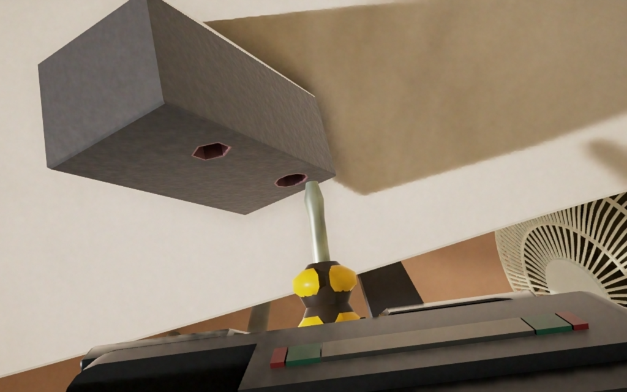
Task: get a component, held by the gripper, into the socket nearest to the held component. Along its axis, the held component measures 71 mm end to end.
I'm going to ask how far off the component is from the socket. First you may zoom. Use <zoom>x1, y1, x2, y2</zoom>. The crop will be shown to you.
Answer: <zoom>200, 120, 410, 330</zoom>
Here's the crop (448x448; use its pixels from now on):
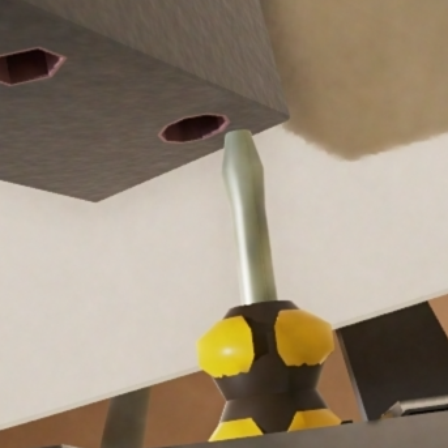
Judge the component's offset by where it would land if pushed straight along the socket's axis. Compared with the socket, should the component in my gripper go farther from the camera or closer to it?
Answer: It should go farther from the camera.
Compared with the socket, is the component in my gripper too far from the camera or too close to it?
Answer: It's too close to the camera.
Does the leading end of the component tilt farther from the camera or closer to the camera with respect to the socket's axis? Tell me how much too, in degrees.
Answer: closer, 6°
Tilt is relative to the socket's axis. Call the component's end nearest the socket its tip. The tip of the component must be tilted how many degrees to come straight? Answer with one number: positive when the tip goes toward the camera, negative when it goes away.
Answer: -6°
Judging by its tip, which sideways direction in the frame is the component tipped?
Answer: Right
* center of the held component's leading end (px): x=237, y=133
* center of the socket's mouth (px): x=194, y=128
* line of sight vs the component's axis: 76°
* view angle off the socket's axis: 69°
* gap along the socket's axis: 4 mm
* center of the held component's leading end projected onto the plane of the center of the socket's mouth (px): x=231, y=105
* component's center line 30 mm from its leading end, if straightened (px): x=294, y=361
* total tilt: 8°
